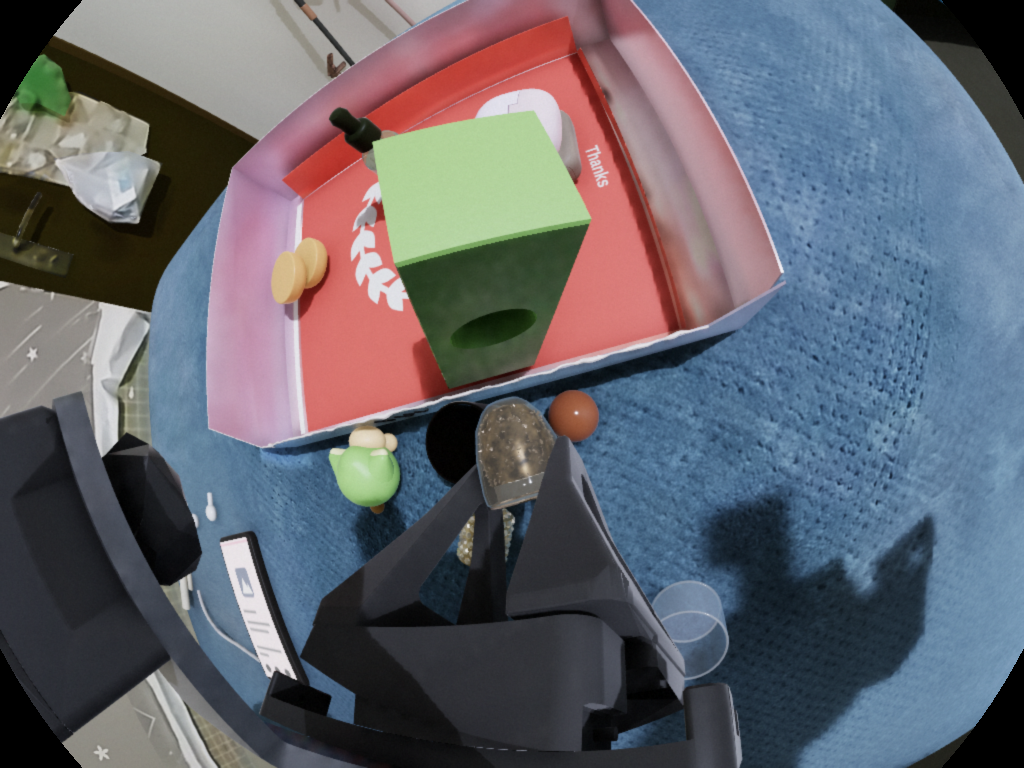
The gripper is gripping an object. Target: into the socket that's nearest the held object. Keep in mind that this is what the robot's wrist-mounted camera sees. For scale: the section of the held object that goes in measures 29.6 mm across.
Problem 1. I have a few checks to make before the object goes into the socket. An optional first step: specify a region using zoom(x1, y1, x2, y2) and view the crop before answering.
zoom(330, 260, 630, 560)
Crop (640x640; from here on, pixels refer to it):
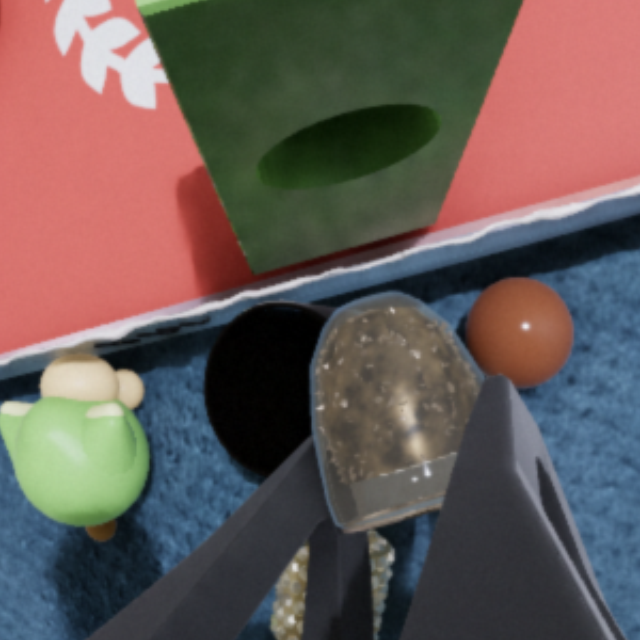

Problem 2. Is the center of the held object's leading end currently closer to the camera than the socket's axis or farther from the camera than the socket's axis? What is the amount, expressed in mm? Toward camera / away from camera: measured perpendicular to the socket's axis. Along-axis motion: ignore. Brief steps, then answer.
Leading end at [367, 303], socket at [349, 149]
Gap along the axis ≈ 22.7 mm
Pushed straight in, it lands at [329, 177]
Its miss has a component of 20.4 px farther from the camera
Scale that way ≈ 1.99 px/mm
Offset = 20.4 / 1.99 = 10.3 mm
Answer: 10.3 mm farther

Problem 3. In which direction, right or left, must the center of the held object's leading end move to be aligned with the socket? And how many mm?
4.5 mm right
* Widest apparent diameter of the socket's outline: 193 px
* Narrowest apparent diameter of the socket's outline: 66 px
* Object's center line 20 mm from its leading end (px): [403, 419]
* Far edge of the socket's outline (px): [356, 178]
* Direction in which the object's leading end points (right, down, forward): [-0.29, -0.93, 0.22]
